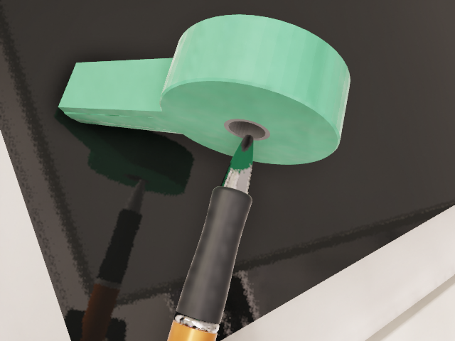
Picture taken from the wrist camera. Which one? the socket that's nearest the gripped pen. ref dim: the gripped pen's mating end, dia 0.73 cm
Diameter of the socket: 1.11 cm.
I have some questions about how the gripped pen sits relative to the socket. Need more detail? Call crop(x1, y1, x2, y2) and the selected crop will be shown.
crop(180, 90, 310, 220)
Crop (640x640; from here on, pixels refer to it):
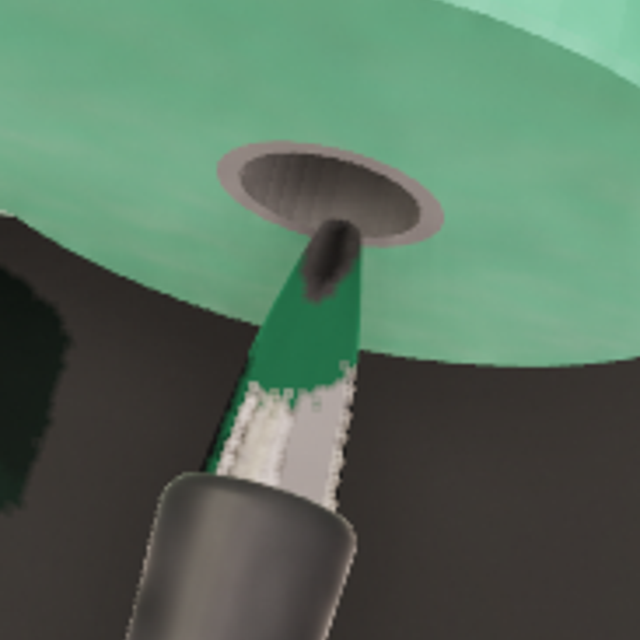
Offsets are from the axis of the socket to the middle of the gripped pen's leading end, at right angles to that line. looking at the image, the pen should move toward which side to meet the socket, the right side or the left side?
the left side
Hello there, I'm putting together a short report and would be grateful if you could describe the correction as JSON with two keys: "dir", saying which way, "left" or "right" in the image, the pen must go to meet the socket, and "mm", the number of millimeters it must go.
{"dir": "left", "mm": 1.2}
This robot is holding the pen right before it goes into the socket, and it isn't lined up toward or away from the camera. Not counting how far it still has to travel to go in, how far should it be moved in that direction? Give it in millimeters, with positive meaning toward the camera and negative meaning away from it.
+3.4 mm
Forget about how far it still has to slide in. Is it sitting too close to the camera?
No
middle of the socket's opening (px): (329, 196)
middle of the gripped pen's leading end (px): (341, 226)
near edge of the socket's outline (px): (338, 158)
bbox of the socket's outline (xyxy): [239, 152, 421, 237]
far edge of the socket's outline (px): (321, 231)
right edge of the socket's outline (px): (420, 219)
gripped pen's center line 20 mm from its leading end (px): (254, 536)
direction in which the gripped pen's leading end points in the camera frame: [0.27, -0.93, 0.26]
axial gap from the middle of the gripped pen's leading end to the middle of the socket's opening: 0.3 mm
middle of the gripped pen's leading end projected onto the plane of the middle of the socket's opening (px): (343, 222)
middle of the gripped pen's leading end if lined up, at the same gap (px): (328, 201)
